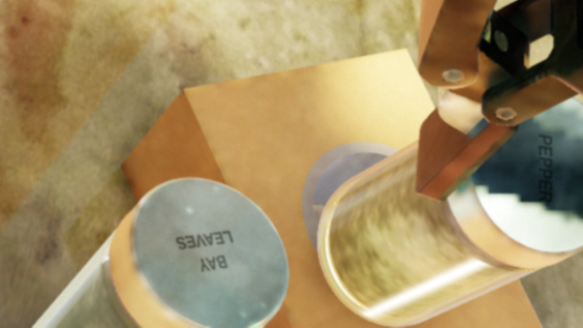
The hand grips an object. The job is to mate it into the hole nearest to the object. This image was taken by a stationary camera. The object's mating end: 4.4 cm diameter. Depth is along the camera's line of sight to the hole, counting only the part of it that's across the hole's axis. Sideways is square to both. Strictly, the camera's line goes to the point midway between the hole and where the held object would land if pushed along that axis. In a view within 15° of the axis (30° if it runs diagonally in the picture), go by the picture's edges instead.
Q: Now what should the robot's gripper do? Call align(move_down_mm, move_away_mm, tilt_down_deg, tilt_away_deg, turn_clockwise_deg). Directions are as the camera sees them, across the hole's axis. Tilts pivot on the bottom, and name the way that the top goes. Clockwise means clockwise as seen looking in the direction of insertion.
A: align(-5.2, 17.5, -8, 13, 0)

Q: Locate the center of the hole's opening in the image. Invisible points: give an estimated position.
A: (386, 223)

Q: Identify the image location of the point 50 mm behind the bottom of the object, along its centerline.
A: (468, 208)

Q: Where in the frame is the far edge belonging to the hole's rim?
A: (429, 181)

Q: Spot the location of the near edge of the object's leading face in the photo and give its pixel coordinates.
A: (335, 297)

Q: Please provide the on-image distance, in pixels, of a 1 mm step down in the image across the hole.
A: 3.5

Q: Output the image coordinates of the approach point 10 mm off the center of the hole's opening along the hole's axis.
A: (402, 207)

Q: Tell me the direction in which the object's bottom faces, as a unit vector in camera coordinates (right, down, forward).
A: [-0.42, 0.27, 0.87]

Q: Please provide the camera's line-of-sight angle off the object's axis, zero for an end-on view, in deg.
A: 29°

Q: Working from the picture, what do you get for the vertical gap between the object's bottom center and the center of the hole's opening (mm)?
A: 12.2 mm

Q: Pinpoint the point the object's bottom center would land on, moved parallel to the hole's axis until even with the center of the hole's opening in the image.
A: (365, 270)

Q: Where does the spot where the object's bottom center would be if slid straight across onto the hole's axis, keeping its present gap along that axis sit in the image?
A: (406, 203)
